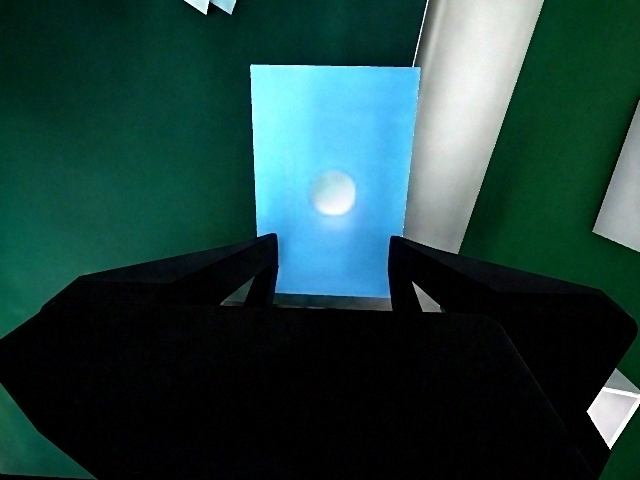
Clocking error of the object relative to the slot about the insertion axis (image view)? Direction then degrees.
CCW 4.0 deg

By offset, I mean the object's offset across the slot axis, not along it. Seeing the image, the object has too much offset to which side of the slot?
The right

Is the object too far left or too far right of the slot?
right

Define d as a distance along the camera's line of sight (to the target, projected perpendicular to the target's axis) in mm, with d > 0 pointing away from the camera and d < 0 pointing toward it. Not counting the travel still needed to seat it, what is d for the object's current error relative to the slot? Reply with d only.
-5.1
